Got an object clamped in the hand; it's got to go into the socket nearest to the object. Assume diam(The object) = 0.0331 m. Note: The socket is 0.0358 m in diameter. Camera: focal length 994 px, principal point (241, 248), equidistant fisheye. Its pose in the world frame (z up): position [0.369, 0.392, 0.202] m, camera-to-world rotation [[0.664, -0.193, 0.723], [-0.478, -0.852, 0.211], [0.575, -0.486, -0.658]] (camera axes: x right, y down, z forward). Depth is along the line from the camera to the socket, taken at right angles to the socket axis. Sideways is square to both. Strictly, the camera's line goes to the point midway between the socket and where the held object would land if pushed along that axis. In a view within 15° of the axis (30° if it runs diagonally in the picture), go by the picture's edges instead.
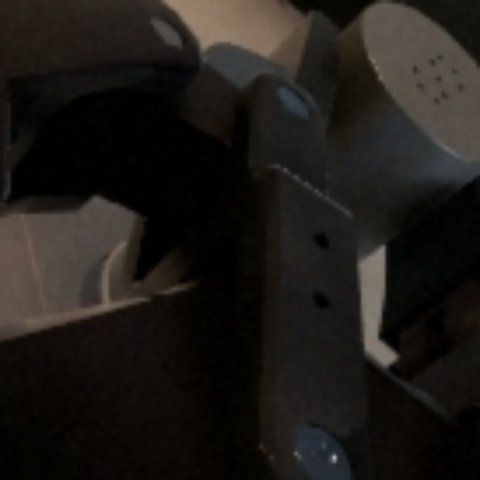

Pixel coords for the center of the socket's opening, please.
(153, 319)
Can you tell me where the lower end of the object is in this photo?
(168, 308)
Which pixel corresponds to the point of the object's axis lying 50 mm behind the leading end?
(321, 179)
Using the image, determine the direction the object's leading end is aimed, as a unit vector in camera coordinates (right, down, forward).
[-0.58, 0.49, 0.65]
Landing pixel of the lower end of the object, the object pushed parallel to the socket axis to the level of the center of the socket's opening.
(145, 327)
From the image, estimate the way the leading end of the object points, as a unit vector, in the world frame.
[-0.02, 0.00, -1.00]
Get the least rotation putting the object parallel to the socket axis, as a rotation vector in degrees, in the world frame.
[0, -1, 0]
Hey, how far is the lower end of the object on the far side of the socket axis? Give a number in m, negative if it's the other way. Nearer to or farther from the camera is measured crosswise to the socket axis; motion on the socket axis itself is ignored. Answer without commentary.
-0.003
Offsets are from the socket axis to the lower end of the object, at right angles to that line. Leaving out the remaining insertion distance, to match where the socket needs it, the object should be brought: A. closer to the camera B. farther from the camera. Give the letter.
B
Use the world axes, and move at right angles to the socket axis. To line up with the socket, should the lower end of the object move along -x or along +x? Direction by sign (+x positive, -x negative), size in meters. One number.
0.003
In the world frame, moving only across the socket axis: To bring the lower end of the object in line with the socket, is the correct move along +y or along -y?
+y
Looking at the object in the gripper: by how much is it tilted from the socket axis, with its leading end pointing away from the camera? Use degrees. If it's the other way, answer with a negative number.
-0.9
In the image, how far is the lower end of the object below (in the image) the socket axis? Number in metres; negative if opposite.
0.000
